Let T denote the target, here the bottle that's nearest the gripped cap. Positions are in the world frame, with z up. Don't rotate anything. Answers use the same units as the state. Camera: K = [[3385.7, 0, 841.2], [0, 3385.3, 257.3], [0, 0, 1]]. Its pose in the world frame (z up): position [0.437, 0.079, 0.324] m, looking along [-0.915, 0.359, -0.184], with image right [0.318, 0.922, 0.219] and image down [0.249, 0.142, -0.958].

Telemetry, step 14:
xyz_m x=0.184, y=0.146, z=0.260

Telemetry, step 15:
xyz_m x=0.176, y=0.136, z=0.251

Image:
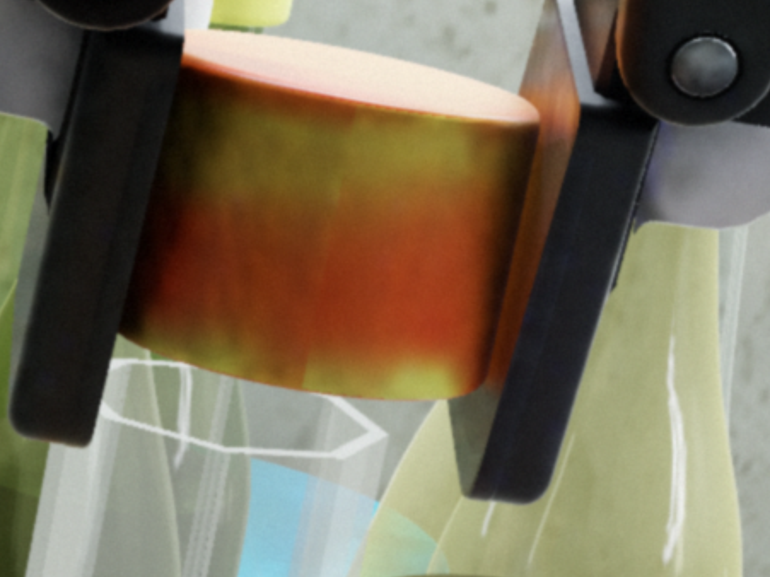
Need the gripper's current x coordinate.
0.176

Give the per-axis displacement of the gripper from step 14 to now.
x=-0.008, y=-0.010, z=-0.009

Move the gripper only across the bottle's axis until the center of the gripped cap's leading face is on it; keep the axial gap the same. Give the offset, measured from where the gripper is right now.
x=0.000, y=-0.004, z=0.000
